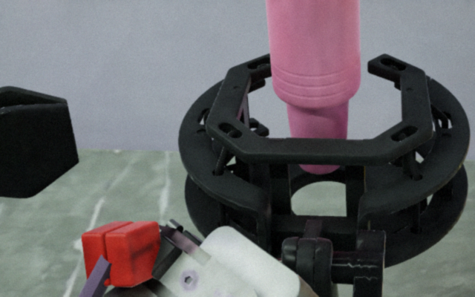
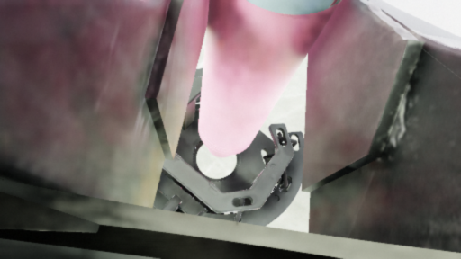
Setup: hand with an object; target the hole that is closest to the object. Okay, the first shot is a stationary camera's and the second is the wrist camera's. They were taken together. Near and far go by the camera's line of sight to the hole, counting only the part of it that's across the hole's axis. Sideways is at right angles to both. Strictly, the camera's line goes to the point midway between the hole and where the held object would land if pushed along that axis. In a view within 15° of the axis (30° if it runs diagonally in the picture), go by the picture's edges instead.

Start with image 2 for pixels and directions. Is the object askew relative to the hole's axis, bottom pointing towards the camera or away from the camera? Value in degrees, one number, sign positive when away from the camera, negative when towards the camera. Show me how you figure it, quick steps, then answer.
If it were straight, the object would be seen about 18° from end-on
It's seen about 17° from end-on
Its upper end leans 18 - 17 = 1° towards the camera, so its bottom points away from the camera
Final answer: 1

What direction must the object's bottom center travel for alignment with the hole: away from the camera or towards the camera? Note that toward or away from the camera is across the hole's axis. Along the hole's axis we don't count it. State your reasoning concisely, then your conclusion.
Image 2: bottom at (220, 146), hole at (216, 157)
Image 1: bottom at (320, 162), hole at (325, 194)
Let g be the gap along the axis, d the offset away from image 2's camera, and s the offset to the right in image 2
s ≈ -0.4 mm
In image 2 it looks 8.0 mm out along the axis: 0.28 g + 0.96 d = 8.0
In image 1 it looks 11.8 mm out along the axis: 0.79 g + 0.59 d + 0.13 s = 11.8
Solving: g = 11.2 mm, d = 5.1 mm
Final answer: towards

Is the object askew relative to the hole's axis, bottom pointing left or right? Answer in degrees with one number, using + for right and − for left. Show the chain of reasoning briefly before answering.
Bottom at (220, 146)
50 mm back along its center line: (229, 119)
If it were straight, that would be at (231, 119)
The difference has a component of 1.8 px left
At about 1.9 px/mm, that's 1.8 / 1.9 = 0.9 mm
Its upper end leans asin(0.9 / 50) = 1° that way, so its bottom points right
Final answer: 1
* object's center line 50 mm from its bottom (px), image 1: (315, 50)
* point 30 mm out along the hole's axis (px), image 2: (221, 144)
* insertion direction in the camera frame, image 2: [-0.14, 0.33, 0.94]
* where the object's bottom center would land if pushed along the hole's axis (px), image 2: (218, 150)
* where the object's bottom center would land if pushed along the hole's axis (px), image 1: (321, 186)
